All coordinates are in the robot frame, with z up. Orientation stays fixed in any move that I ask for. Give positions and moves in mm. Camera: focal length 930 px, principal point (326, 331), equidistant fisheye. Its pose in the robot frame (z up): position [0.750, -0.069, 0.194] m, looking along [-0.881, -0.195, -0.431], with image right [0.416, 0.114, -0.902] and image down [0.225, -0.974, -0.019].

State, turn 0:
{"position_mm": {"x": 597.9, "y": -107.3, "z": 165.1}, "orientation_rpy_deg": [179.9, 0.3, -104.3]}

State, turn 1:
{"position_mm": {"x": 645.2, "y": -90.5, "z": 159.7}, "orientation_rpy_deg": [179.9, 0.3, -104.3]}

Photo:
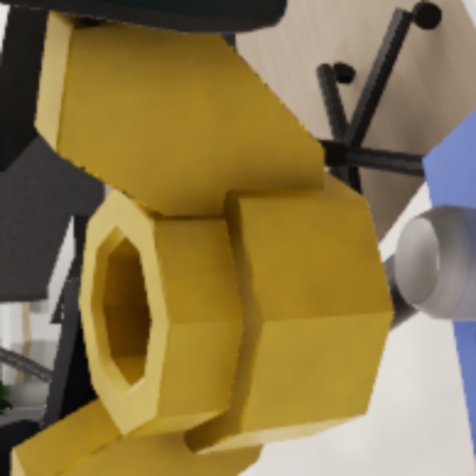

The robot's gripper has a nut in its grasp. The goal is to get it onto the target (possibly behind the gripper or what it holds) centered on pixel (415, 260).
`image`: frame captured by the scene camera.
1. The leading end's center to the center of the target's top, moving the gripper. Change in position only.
{"x": 1.3, "y": 6.2, "z": -14.0}

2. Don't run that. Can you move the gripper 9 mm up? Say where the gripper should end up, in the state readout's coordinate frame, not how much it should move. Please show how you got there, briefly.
Now at {"x": 645.2, "y": -90.5, "z": 159.7}
Move by {"x": 0.0, "y": 0.0, "z": 9.0}
x: 645.2 + 0.0 = 645.2
y: -90.5 + 0.0 = -90.5
z: 159.7 + 9.0 = 168.7
Final answer: {"x": 645.2, "y": -90.5, "z": 168.7}

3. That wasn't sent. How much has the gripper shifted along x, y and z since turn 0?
{"x": 47.3, "y": 16.8, "z": -5.4}
